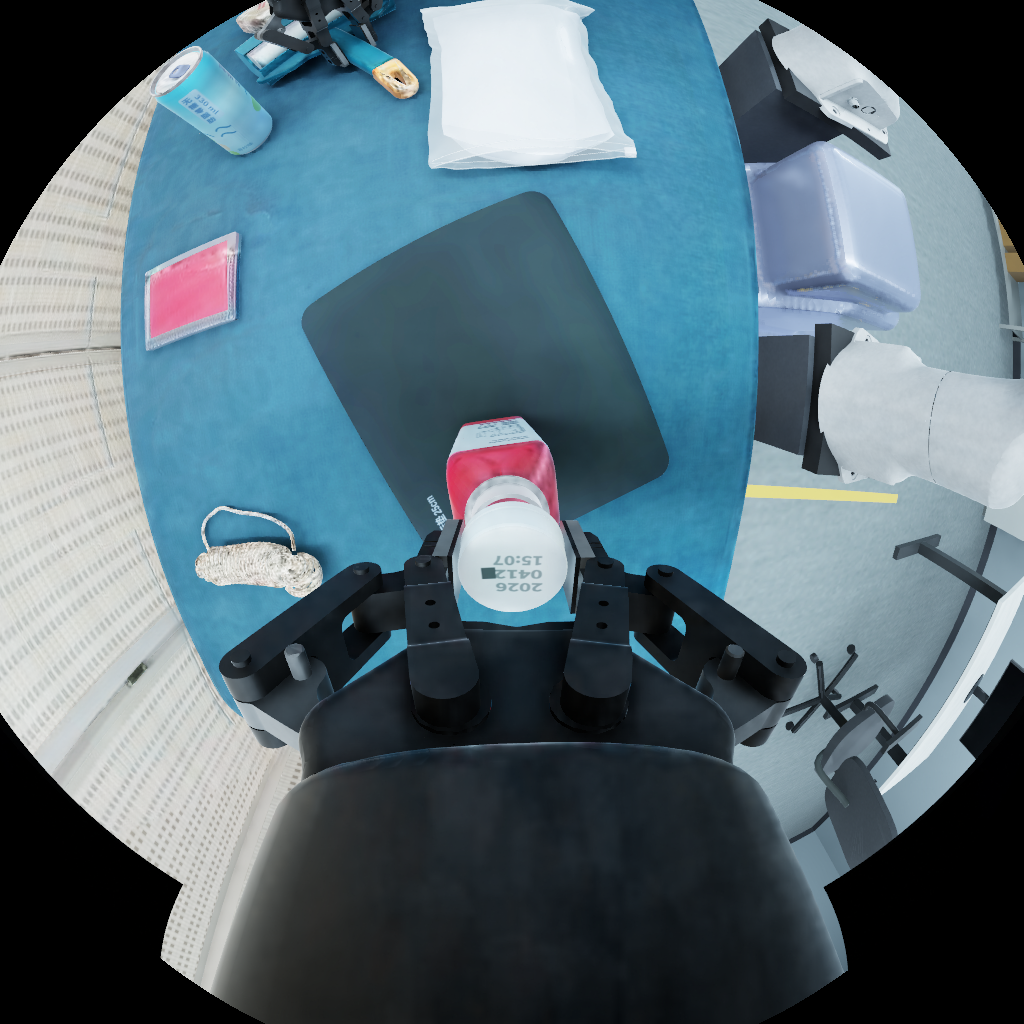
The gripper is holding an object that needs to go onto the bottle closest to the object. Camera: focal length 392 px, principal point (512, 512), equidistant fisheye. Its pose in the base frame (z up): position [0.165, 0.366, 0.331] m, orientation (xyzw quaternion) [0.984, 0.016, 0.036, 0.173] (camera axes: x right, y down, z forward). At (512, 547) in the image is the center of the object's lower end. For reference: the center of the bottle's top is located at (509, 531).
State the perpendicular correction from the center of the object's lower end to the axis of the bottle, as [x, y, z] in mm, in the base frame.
[0.1, -0.4, 0.0]
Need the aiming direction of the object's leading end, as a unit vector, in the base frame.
[0.05, 0.15, -0.99]
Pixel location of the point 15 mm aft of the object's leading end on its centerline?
(512, 570)
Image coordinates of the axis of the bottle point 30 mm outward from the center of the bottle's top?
(514, 563)
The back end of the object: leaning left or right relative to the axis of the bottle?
left
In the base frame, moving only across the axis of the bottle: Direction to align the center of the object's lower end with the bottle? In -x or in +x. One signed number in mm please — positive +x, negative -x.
0.1
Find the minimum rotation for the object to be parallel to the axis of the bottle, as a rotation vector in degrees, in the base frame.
[-9, 3, 0]
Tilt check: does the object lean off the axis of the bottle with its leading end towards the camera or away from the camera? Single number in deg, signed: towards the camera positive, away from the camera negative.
8
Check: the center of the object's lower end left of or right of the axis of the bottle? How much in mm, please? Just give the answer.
0.0 mm
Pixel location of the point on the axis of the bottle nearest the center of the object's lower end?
(512, 547)
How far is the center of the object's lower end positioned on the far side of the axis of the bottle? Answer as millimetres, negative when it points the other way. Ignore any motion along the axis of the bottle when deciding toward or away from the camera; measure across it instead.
-0.4
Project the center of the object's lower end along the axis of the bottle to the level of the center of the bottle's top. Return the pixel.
(509, 530)
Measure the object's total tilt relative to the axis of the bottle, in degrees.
9 degrees
